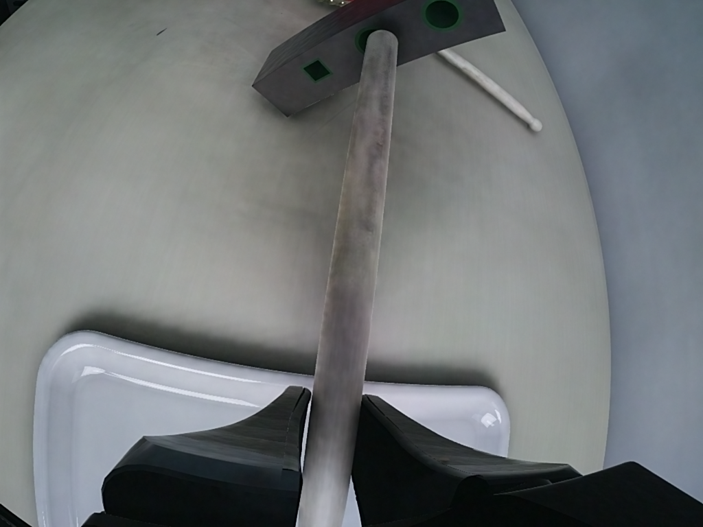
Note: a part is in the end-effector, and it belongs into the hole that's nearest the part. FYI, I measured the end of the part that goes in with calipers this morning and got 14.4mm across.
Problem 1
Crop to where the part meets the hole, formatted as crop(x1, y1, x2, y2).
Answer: crop(320, 0, 470, 150)
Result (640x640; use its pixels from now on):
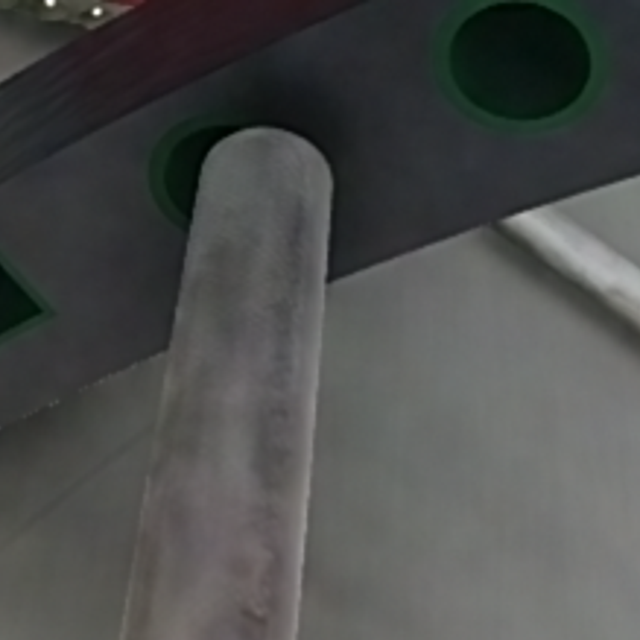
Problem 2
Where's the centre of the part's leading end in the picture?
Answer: (268, 168)
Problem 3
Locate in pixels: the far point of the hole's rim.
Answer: (220, 231)
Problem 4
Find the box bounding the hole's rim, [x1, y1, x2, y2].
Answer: [163, 125, 295, 231]
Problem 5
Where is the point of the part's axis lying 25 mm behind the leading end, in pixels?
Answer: (250, 305)
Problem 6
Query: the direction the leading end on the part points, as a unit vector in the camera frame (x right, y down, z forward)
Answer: [0.13, -0.96, 0.26]
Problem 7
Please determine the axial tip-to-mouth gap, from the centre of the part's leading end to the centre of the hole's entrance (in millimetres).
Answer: 6.5
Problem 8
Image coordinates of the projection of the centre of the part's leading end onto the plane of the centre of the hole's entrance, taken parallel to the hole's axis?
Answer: (272, 143)
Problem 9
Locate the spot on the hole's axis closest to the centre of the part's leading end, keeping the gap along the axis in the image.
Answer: (223, 206)
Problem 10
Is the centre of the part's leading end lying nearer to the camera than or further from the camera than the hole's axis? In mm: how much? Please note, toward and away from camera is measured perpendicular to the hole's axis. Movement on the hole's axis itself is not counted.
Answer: 6.3 mm nearer
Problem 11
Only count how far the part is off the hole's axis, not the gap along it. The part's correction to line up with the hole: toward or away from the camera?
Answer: Away
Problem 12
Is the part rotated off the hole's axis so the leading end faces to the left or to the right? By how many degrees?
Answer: 1° left
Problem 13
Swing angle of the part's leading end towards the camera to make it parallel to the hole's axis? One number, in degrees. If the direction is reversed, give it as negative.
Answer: -6
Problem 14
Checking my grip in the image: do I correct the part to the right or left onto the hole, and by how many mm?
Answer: Left, 4.1 mm
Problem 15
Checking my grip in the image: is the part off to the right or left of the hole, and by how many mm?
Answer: Right, 4.1 mm
